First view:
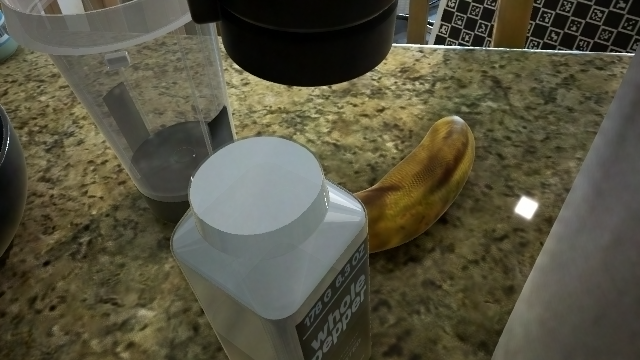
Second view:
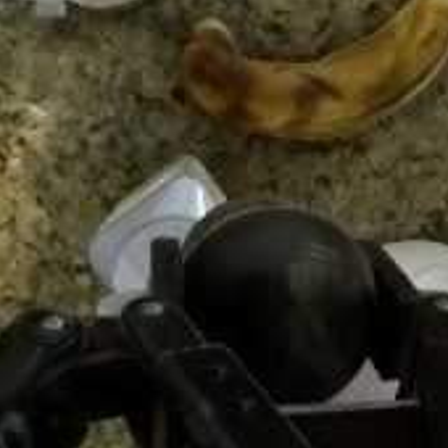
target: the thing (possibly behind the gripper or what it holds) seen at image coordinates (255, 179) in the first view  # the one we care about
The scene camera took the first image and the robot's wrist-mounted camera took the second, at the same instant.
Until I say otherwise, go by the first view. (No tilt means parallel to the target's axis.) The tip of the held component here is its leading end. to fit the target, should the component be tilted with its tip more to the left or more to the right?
right
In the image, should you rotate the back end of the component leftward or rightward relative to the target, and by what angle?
Leftward, 5°
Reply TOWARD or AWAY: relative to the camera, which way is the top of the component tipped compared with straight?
TOWARD
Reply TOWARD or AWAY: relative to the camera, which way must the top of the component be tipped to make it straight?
AWAY
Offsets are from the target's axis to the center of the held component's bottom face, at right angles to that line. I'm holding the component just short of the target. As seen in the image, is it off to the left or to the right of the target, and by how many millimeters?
To the right, 22.8 mm
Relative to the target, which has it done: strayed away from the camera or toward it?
away
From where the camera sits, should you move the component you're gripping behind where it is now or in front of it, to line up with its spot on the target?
In front
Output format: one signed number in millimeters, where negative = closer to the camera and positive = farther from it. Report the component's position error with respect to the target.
15.8
